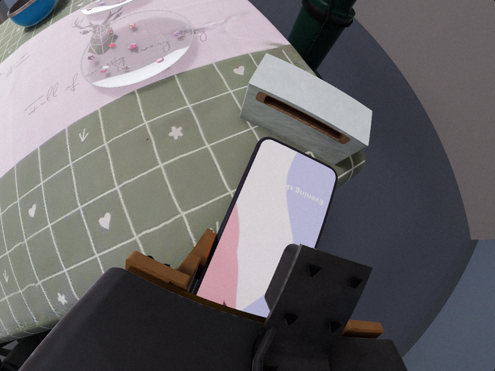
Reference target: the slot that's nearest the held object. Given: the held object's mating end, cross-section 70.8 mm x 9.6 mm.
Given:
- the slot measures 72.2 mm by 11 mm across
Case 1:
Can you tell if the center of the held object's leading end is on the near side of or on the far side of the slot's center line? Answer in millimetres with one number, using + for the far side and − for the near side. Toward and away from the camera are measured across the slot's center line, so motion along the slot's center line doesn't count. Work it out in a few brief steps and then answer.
Leading end at (301, 153), slot at (304, 118)
Gap along the axis ≈ 27.5 mm
Pushed straight in, it lands at (310, 126)
Its miss has a component of 5.9 px to the far side
Scale that way ≈ 0.7 px/mm
Offset = 5.9 / 0.7 = 8.4 mm
Answer: 8.4
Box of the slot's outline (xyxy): [262, 94, 344, 140]
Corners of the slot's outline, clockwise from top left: (266, 94), (344, 135), (337, 140), (262, 102)
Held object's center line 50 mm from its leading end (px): (280, 212)
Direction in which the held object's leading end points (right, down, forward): [0.38, -0.89, 0.25]
